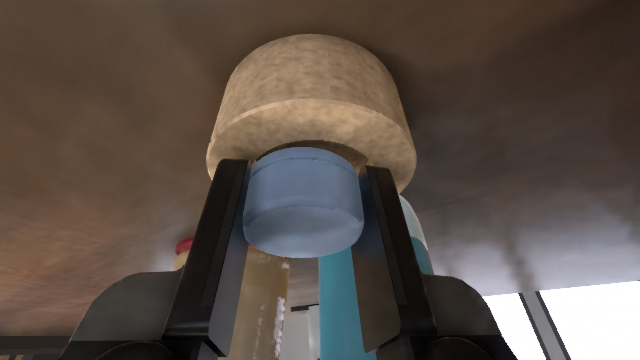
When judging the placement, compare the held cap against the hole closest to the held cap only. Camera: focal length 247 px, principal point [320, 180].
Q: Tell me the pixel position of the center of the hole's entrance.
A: [312, 182]

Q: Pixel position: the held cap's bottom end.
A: [303, 185]

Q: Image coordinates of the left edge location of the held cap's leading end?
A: [248, 185]

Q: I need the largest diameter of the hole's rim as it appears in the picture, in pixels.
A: 126

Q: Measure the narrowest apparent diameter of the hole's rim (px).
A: 70

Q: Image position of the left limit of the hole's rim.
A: [250, 181]

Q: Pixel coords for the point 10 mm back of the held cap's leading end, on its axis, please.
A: [303, 215]

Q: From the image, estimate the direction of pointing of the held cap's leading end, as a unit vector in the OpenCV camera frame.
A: [-0.04, -0.78, 0.63]

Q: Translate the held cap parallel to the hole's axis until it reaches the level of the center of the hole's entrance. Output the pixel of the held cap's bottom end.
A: [303, 178]

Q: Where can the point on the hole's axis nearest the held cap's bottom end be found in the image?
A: [312, 188]

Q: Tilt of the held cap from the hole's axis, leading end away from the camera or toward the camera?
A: away

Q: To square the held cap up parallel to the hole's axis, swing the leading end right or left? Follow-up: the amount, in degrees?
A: 1° right

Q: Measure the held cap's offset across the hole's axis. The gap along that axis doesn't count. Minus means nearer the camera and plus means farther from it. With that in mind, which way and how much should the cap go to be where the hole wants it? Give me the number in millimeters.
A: +2 mm

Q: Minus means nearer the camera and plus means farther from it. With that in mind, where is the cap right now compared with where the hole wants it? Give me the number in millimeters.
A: -2 mm

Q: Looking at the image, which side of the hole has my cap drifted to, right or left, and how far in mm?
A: Left, 3 mm

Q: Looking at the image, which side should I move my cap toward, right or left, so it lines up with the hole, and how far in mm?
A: Right, 3 mm

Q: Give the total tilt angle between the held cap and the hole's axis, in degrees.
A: 6
